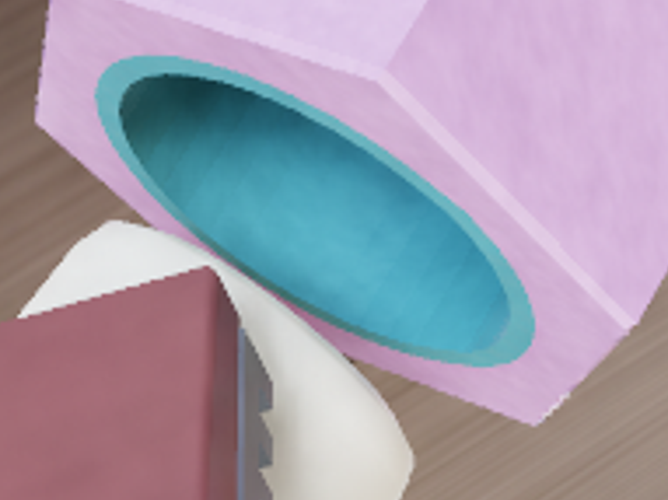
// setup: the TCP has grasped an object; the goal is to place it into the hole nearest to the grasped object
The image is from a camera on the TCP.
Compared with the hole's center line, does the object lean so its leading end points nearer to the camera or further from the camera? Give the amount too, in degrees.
nearer, 8°

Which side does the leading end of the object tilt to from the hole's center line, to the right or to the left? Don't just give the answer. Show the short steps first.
Leading end at (269, 335)
10 mm back along its center line: (161, 472)
If it were straight, that would be at (180, 479)
The difference has a component of 19.8 px to the left
At about 17.93 px/mm, that's 19.8 / 17.93 = 1.1 mm
Its rear end leans asin(1.1 / 10) = 6° that way, so its leading end points to the right
Final answer: right

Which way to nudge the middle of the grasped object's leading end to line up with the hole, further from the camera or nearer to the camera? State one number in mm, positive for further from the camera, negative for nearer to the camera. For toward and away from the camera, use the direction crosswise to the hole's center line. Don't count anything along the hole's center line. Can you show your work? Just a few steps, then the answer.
Leading end at (269, 335), hole at (313, 220)
Gap along the axis ≈ 4.9 mm
Pushed straight in, it lands at (311, 266)
Its miss has a component of 40.1 px further from the camera
Scale that way ≈ 6.32 px/mm
Offset = 40.1 / 6.32 = 6.3 mm
Final answer: -6.3
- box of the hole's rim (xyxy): [119, 75, 510, 351]
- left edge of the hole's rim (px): (120, 98)
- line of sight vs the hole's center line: 69°
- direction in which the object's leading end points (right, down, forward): [0.60, -0.79, 0.15]
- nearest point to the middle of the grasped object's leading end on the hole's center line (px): (268, 291)
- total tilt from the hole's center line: 10°
